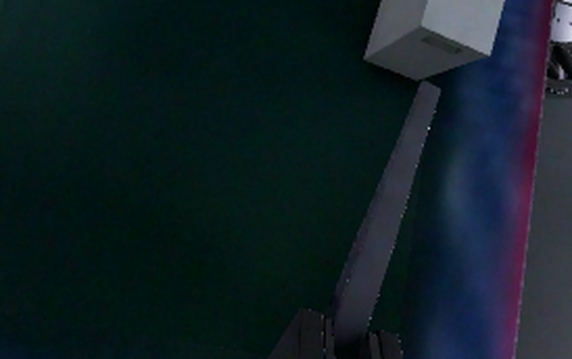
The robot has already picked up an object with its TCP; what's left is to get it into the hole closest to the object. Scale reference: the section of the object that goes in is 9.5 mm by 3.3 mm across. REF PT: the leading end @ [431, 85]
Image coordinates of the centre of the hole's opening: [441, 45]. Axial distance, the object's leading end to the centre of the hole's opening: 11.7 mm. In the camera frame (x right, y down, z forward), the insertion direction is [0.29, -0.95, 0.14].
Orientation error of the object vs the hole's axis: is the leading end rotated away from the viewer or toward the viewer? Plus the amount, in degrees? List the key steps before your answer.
If it were straight, the object would be seen about 73° from end-on
It's seen about 74° from end-on
Its back end leans 74 - 73 = 1° away from the viewer, so its leading end points toward the viewer
So: toward, 1°
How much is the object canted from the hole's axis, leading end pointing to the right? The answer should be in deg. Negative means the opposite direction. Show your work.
Leading end at [431, 85]
50 mm back along its center line: [373, 243]
If it were straight, that would be at [386, 248]
The difference has a component of 13.6 px to the left
At about 3.51 px/mm, that's 13.6 / 3.51 = 3.9 mm
Its back end leans asin(3.9 / 50) = 4° that way, so its leading end points to the right
So: 4
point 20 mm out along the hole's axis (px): [424, 108]
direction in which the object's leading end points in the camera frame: [0.36, -0.93, 0.11]
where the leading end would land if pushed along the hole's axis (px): [441, 49]
